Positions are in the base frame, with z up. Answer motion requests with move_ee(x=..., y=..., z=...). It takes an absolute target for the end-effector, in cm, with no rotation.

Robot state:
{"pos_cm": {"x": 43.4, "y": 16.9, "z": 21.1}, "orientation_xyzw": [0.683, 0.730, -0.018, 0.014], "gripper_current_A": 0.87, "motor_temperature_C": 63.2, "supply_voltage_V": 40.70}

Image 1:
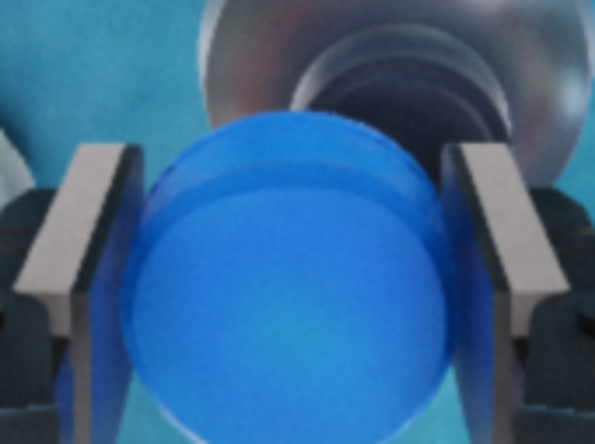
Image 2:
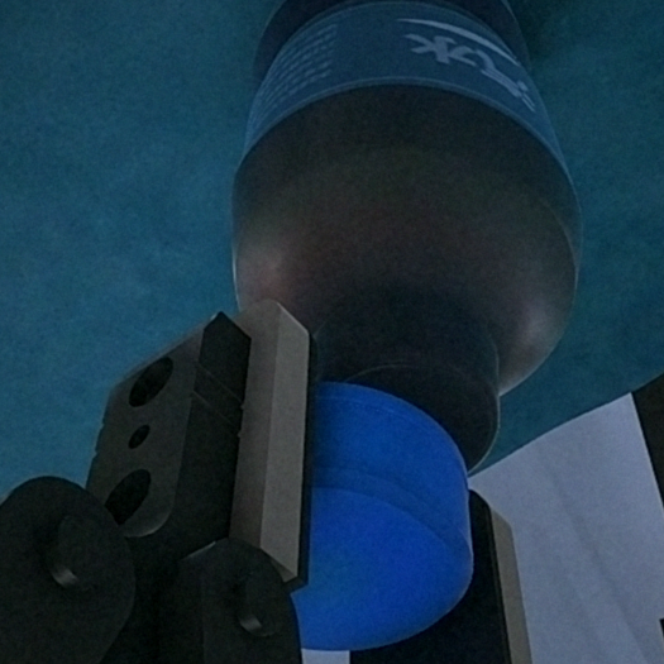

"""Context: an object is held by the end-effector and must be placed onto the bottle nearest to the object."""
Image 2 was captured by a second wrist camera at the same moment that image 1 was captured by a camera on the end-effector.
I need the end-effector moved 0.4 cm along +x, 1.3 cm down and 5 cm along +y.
move_ee(x=43.8, y=21.9, z=19.8)

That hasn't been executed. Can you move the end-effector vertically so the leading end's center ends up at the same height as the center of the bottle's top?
move_ee(x=43.4, y=16.9, z=19.3)
